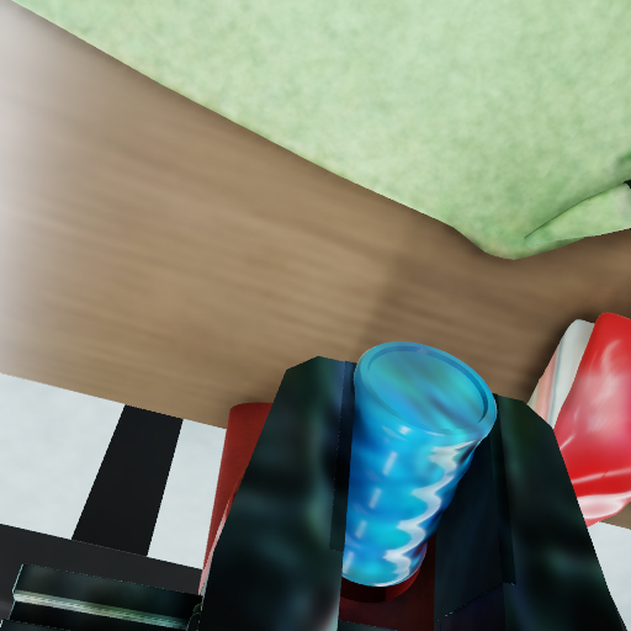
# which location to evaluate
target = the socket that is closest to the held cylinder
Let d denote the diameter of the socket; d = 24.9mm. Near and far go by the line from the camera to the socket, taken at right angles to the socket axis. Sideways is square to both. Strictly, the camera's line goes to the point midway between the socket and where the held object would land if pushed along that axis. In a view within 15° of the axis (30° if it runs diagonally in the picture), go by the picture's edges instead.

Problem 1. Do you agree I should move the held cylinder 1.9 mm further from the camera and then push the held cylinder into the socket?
No. Swing the held cylinder's back end 7° to the right and 9° nearer to the camera, pivoting on its leading end. Then make that move, and slide it straight in.
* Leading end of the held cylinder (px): [363, 533]
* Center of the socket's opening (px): [359, 535]
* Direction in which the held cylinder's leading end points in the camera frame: [-0.24, 0.81, 0.54]
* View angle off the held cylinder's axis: 43°
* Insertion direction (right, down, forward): [-0.26, 0.68, 0.68]
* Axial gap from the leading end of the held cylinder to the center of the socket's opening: 4.4 mm
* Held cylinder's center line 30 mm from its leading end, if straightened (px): [425, 439]
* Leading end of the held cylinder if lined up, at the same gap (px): [366, 523]
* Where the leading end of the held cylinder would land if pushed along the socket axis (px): [356, 544]
